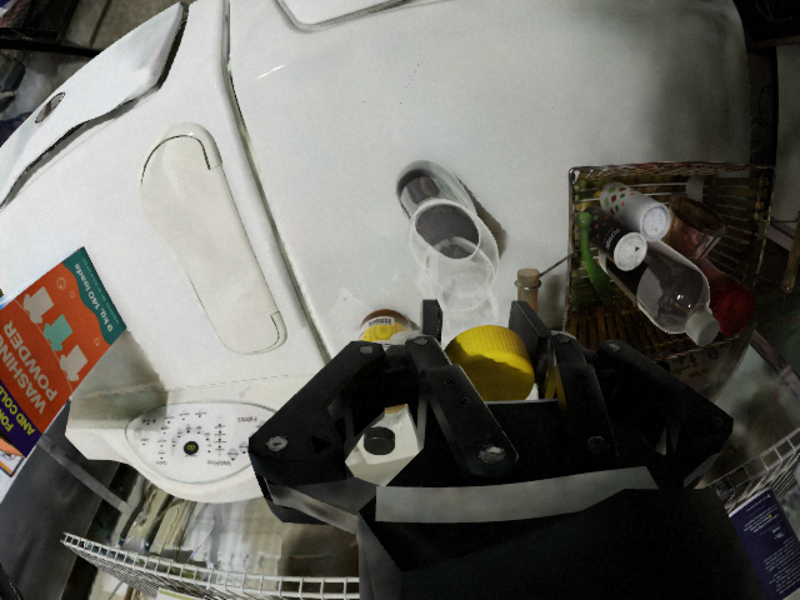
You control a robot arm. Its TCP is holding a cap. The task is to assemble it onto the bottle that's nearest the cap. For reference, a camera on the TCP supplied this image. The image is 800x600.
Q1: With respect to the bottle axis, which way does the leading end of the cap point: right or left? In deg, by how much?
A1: 1° right

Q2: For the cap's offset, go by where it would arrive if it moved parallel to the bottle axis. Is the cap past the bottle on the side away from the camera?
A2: No

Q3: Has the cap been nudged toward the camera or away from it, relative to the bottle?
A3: Toward it

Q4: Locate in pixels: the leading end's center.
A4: (483, 360)

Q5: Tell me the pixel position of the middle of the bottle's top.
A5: (473, 319)

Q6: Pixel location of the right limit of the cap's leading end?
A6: (525, 348)

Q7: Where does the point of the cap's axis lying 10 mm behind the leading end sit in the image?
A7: (488, 377)

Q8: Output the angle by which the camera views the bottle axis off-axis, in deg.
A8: 36

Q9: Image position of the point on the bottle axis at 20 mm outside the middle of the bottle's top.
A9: (480, 343)

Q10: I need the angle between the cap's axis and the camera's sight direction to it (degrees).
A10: 42

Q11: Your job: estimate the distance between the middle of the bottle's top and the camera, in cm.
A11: 18.8 cm

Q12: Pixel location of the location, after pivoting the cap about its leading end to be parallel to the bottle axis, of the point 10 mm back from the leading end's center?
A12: (488, 377)

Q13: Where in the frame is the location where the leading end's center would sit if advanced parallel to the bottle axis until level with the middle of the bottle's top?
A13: (467, 304)

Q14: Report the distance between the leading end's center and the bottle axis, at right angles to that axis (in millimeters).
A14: 9.6
